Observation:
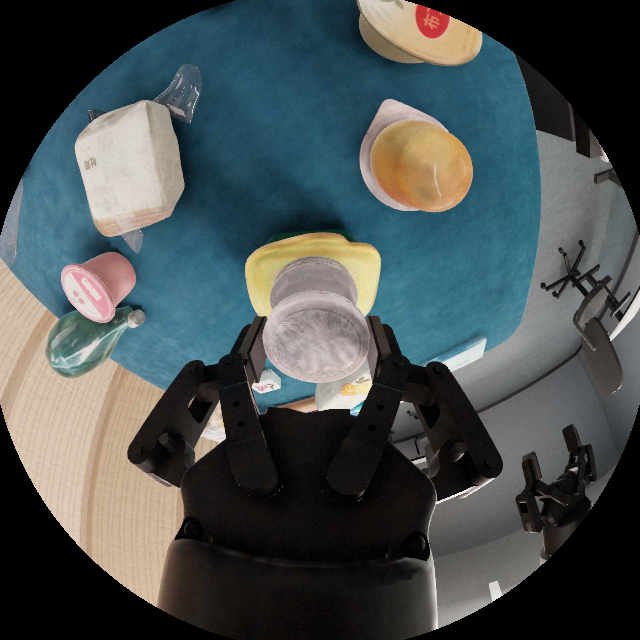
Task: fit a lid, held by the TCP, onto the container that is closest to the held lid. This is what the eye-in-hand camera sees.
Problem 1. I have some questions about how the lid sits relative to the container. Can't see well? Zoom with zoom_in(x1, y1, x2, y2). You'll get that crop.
zoom_in(230, 240, 390, 400)
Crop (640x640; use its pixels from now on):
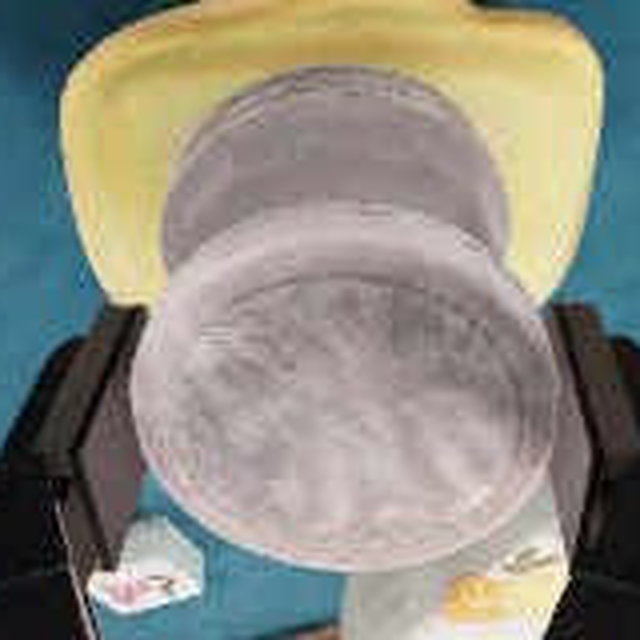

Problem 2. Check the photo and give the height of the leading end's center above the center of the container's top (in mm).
24.5 mm

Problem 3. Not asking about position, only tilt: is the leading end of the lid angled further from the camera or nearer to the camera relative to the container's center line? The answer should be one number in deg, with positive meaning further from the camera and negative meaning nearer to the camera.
+14

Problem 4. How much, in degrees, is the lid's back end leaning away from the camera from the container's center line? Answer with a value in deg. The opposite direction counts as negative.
-14

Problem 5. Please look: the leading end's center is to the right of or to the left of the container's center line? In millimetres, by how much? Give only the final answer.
left, 0.6 mm

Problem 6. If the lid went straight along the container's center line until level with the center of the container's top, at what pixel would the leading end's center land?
(336, 275)

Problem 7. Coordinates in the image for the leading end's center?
(346, 388)

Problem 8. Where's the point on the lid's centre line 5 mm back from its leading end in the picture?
(345, 409)

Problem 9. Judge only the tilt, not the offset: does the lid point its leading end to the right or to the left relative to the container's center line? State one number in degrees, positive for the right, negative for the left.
+5

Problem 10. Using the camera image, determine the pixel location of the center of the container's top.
(340, 278)

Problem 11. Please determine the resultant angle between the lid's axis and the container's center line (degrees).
15 deg
